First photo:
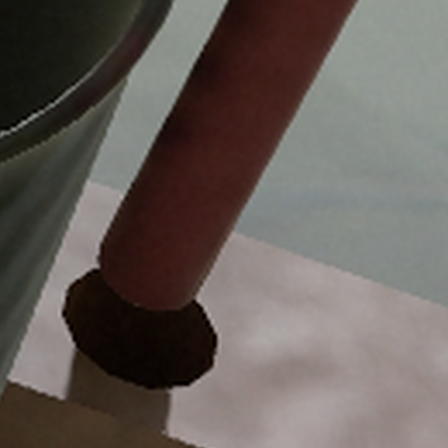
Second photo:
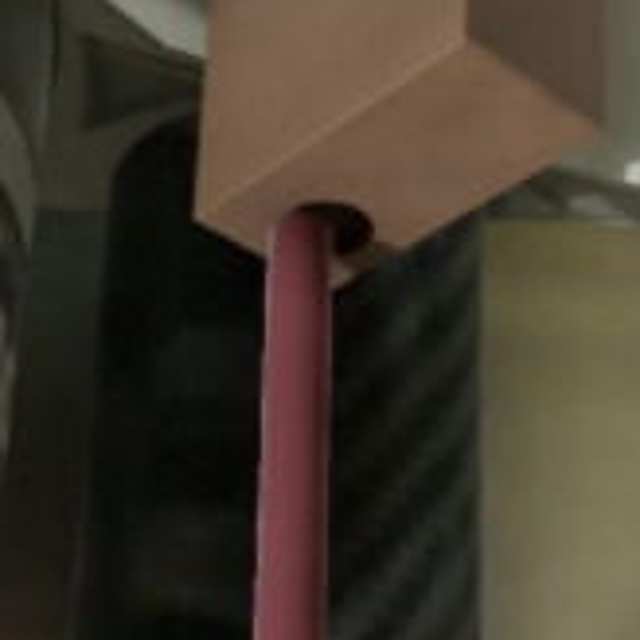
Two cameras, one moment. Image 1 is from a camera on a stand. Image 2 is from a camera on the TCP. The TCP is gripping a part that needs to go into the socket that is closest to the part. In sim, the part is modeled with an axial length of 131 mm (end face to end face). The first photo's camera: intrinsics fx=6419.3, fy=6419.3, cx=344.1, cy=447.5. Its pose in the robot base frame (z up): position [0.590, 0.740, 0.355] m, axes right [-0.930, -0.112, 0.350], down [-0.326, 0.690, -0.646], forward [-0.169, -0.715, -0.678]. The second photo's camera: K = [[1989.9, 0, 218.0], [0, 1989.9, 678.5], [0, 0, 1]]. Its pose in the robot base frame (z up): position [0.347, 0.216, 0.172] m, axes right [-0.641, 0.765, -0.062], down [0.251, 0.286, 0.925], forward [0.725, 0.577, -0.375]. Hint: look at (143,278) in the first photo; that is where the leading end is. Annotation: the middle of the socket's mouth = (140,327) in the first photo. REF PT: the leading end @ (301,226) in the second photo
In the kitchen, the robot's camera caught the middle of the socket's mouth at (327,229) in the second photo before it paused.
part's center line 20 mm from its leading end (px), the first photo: (232,111)
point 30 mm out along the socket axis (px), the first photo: (269,68)
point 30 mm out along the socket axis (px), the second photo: (318,418)
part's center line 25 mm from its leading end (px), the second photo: (296,383)
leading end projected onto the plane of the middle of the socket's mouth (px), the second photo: (301,218)
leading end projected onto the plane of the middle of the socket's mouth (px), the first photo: (138,288)
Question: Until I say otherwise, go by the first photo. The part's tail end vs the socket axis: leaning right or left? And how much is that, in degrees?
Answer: 1° right
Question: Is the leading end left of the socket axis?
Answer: yes
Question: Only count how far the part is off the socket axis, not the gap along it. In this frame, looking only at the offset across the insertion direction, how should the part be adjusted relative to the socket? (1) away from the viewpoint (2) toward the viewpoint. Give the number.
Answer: 2
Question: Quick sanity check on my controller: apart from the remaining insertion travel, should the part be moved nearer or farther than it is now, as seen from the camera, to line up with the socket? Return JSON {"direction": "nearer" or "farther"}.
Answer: {"direction": "nearer"}
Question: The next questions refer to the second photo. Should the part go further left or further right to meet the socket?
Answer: right
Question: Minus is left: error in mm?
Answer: -4 mm
